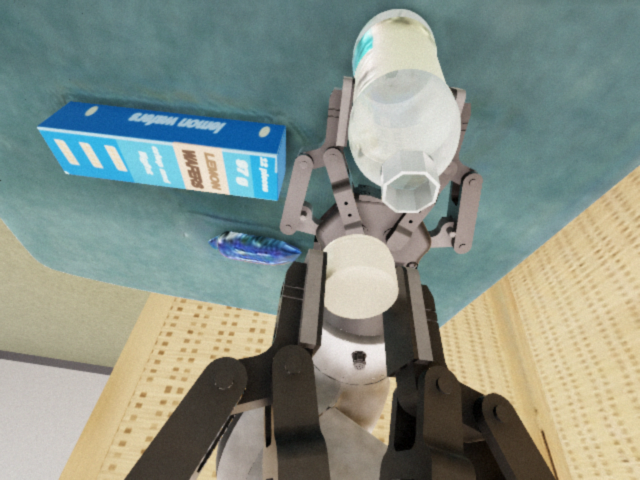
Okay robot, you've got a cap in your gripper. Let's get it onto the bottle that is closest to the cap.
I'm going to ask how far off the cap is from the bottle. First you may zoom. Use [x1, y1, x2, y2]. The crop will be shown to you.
[220, 90, 510, 380]
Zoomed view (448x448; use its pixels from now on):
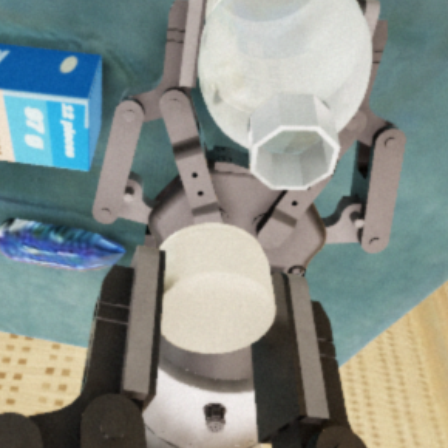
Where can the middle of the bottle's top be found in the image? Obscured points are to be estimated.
(293, 160)
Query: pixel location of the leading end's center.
(208, 264)
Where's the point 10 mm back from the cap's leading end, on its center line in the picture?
(211, 291)
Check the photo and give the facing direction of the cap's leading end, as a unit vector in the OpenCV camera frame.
[0.01, -0.64, 0.77]
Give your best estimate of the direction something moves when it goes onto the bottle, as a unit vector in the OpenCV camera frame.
[0.09, -0.76, 0.65]
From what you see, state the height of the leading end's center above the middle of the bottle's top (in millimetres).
29.2 mm
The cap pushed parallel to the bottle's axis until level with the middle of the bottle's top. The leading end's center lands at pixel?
(210, 189)
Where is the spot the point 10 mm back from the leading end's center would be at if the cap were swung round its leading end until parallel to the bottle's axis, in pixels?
(208, 295)
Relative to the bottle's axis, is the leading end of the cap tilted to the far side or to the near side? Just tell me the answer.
far side
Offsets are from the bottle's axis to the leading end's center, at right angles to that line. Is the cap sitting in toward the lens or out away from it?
out
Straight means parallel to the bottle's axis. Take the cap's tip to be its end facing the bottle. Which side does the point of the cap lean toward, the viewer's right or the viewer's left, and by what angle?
The viewer's left, 6.0°
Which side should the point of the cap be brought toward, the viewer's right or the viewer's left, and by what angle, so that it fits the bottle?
The viewer's right, 6.0°
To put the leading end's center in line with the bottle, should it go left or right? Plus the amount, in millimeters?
right, 24.5 mm
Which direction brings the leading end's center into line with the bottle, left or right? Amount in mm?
right, 24.5 mm
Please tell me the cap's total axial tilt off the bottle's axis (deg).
10.4°
